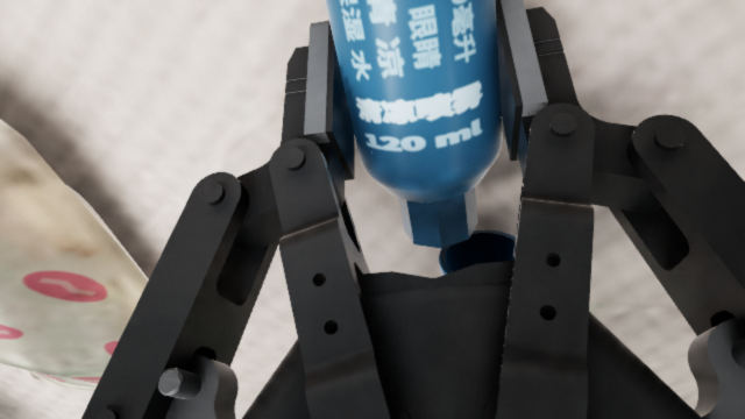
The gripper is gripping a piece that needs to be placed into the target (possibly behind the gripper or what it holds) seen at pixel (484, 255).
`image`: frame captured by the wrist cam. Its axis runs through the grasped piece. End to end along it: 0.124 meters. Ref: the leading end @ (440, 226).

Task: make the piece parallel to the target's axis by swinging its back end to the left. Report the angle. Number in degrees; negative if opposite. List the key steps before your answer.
Leading end at (440, 226)
50 mm back along its center line: (418, 65)
If it were straight, that would be at (423, 64)
The difference has a component of 4.9 px to the left
At about 3.98 px/mm, that's 4.9 / 3.98 = 1.2 mm
Its back end leans asin(1.2 / 50) = 1° that way, so its leading end points to the right
So: -1
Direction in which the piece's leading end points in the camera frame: [0.18, 0.83, 0.52]
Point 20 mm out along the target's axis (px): (481, 200)
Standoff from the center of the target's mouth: 11.0 mm
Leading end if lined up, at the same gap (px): (482, 226)
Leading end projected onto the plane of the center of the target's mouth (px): (443, 255)
